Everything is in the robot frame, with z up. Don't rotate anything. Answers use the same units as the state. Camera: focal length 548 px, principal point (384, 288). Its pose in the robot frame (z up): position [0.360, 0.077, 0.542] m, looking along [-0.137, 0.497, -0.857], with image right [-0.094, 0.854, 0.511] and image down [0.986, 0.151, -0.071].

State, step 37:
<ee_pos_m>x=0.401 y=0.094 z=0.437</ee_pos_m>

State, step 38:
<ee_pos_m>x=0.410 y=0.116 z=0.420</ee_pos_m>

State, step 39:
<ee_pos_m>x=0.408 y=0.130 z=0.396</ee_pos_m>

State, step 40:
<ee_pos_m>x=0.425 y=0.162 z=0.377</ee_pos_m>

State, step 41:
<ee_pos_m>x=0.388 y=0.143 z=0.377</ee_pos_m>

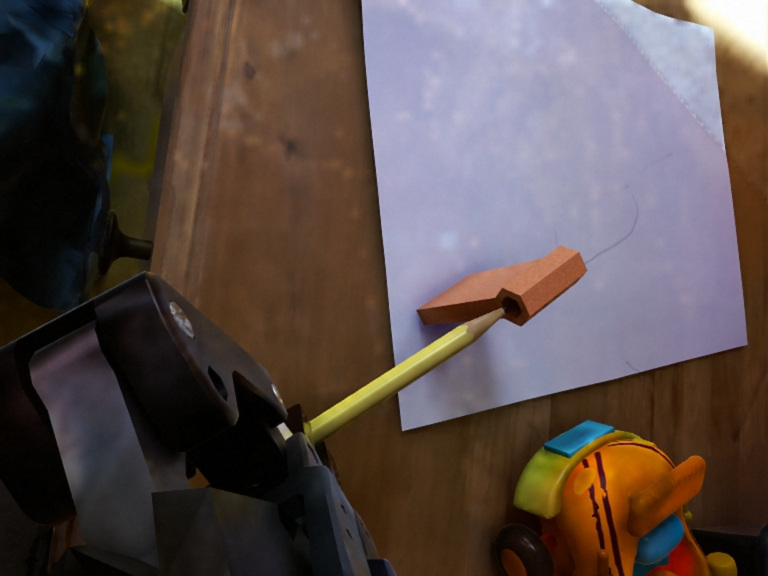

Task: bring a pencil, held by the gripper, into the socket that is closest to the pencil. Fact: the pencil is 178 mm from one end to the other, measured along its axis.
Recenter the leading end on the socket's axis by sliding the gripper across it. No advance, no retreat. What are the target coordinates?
x=0.388 y=0.143 z=0.377
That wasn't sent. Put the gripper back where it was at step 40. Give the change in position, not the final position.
x=0.037 y=0.019 z=0.000
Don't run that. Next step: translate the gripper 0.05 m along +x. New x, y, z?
x=0.438 y=0.143 z=0.377
